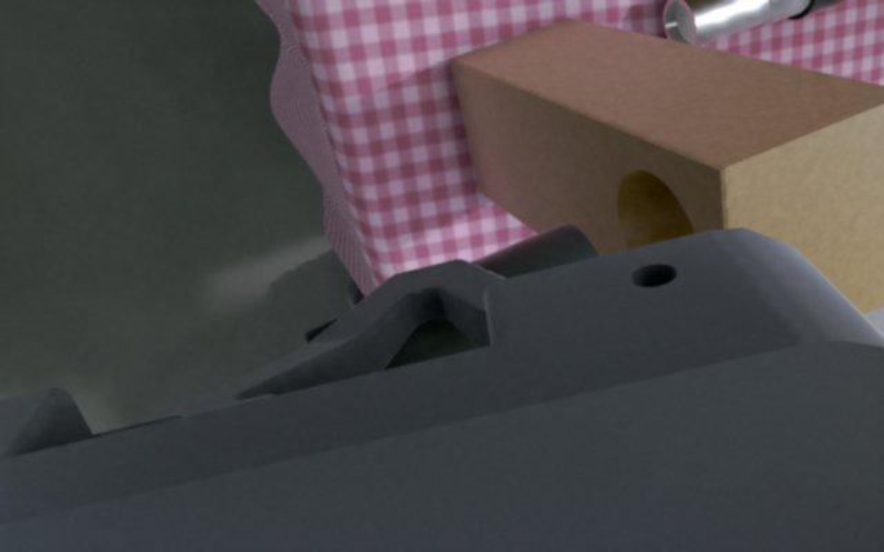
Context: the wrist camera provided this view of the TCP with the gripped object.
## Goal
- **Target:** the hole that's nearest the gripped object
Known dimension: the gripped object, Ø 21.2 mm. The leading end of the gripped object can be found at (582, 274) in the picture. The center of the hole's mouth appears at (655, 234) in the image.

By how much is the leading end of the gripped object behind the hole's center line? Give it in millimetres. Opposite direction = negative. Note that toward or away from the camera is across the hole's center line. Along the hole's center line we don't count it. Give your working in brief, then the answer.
Leading end at (582, 274), hole at (655, 234)
Gap along the axis ≈ 15.8 mm
Pushed straight in, it lands at (652, 245)
Its miss has a component of 7.6 px away from the viewer
Scale that way ≈ 2.48 px/mm
Offset = 7.6 / 2.48 = 3.1 mm
Final answer: 3.1
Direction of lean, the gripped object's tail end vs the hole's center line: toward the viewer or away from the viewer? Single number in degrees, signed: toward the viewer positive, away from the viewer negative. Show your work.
If it were straight, the gripped object would be seen about 68° from end-on
It's seen about 67° from end-on
Its tail end leans 68 - 67 = 1° toward the viewer, so its leading end points away from the viewer
Final answer: 1
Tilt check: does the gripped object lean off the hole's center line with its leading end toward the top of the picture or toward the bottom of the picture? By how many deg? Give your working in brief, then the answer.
Leading end at (582, 274)
30 mm back along its center line: (442, 336)
If it were straight, that would be at (441, 333)
The difference has a component of 3.1 px toward the bottom of the picture
At about 5.47 px/mm, that's 3.1 / 5.47 = 0.6 mm
Its tail end leans asin(0.6 / 30) = 1° that way, so its leading end points toward the top of the picture
Final answer: Up, 1°
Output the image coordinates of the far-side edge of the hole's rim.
(627, 246)
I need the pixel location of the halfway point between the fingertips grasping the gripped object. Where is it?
(444, 325)
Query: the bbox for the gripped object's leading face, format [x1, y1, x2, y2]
[554, 222, 614, 324]
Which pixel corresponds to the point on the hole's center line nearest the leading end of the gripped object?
(585, 263)
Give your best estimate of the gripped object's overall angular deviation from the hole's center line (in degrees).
1°
